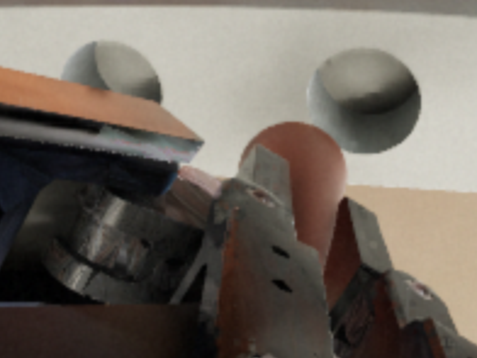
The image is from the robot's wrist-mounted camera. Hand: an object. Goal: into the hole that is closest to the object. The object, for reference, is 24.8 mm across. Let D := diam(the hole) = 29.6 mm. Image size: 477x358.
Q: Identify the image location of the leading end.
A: (292, 175)
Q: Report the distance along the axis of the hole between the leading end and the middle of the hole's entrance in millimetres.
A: 33.9 mm
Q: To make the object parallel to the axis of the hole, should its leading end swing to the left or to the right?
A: right
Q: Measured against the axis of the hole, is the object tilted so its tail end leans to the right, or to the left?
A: right
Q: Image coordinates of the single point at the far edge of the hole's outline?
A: (350, 152)
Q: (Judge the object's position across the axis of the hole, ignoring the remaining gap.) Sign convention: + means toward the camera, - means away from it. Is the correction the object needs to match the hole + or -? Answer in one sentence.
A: The correction is +.
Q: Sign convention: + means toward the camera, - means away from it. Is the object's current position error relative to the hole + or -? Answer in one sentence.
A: The error is -.
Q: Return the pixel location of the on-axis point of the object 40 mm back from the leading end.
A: (296, 232)
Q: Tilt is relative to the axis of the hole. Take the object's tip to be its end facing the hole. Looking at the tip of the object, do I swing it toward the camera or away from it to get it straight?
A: Toward
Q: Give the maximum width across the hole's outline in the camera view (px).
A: 115 px
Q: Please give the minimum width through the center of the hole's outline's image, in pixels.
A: 106 px
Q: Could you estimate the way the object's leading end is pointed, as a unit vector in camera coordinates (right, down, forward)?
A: [0.00, -0.32, 0.95]
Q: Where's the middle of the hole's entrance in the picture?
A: (363, 102)
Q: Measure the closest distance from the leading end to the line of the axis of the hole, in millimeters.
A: 14.5 mm
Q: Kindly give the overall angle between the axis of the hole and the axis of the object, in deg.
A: 15°
